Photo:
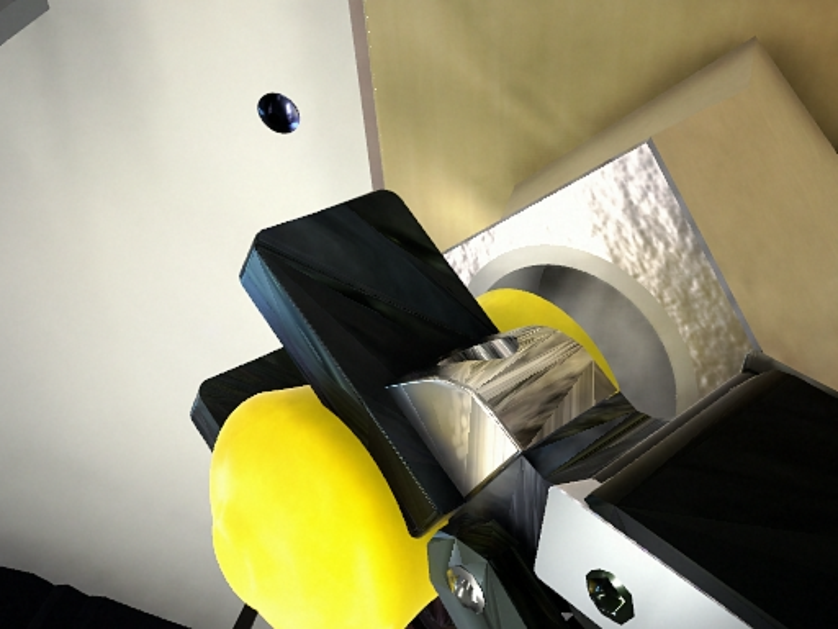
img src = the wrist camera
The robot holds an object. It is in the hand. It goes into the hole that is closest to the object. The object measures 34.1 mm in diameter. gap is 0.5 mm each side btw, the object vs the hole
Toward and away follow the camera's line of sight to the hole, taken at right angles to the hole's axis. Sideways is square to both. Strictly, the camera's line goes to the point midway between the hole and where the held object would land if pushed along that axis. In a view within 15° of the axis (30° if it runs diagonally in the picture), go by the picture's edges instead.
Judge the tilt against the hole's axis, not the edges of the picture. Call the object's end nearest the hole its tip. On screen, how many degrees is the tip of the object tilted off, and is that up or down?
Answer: 8.2°, down
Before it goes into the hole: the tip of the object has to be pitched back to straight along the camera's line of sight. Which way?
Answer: Away from the lens
